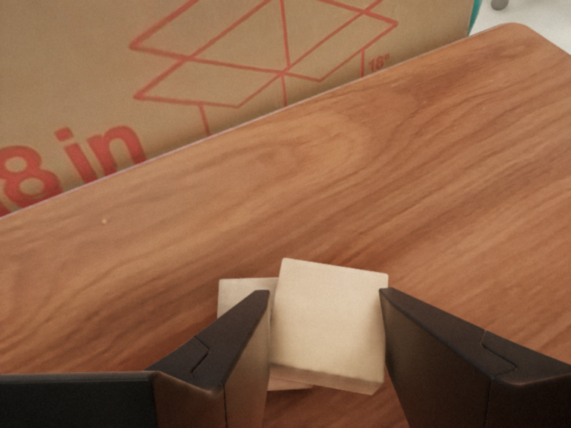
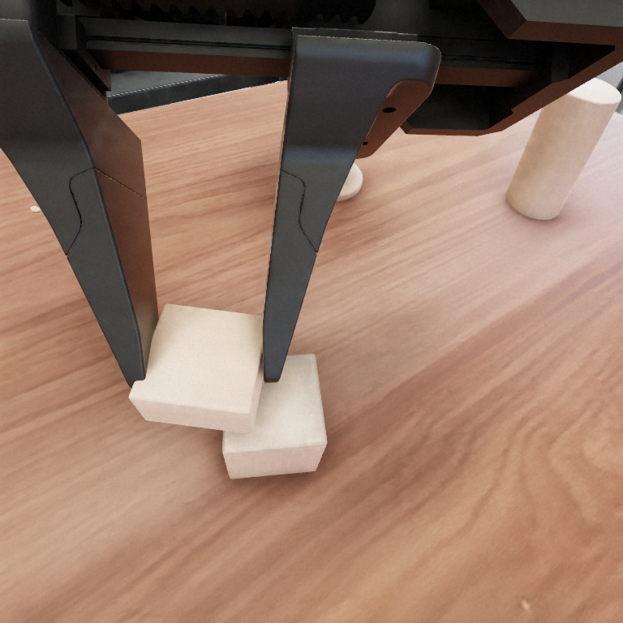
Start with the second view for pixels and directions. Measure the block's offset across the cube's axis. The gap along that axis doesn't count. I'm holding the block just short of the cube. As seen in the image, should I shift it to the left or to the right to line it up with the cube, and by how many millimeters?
To the right, 16.6 mm
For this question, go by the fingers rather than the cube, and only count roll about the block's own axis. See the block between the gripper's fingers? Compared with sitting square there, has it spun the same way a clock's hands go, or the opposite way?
It has spun the same way as a clock's hands, by 11°.
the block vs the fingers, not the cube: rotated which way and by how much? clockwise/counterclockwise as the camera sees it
clockwise, 11°
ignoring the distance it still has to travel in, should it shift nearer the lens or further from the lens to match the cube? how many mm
nearer the lens, 7.3 mm
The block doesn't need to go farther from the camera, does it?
No, it doesn't.
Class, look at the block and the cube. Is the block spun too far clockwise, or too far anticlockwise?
clockwise
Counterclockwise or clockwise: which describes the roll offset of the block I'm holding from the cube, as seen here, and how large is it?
Clockwise, 12°.
